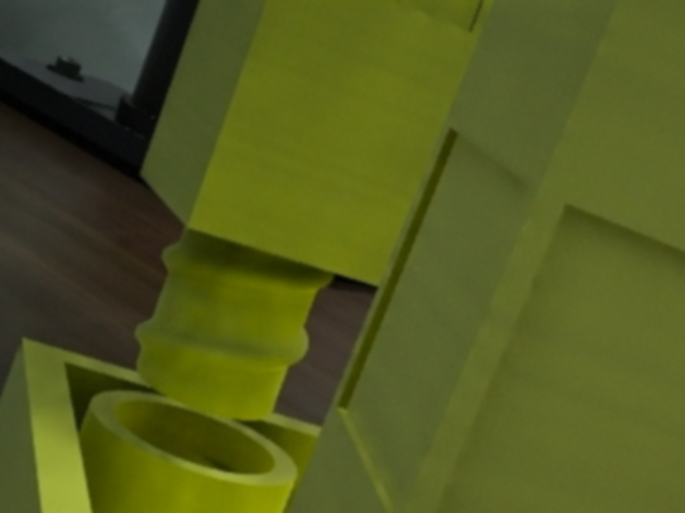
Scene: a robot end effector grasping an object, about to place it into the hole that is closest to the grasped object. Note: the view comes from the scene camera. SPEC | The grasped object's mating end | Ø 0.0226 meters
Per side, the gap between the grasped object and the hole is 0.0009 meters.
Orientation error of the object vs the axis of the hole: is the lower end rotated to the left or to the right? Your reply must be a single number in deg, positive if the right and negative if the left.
1
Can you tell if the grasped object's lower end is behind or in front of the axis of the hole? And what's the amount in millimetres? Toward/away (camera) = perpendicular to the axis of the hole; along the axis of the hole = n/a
3.4 mm in front
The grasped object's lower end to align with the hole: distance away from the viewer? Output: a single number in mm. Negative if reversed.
3.4
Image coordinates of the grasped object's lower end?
(203, 392)
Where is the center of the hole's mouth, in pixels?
(196, 437)
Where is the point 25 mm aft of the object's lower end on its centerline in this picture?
(261, 233)
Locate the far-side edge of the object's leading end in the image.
(210, 375)
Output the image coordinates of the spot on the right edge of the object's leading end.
(271, 416)
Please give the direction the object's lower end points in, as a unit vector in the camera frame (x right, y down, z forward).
[-0.38, 0.90, 0.21]
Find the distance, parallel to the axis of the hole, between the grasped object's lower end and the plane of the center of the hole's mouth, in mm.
7.8 mm
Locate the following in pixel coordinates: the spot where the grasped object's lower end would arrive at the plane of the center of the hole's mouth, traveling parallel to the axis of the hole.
(185, 440)
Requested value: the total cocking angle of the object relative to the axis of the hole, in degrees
1
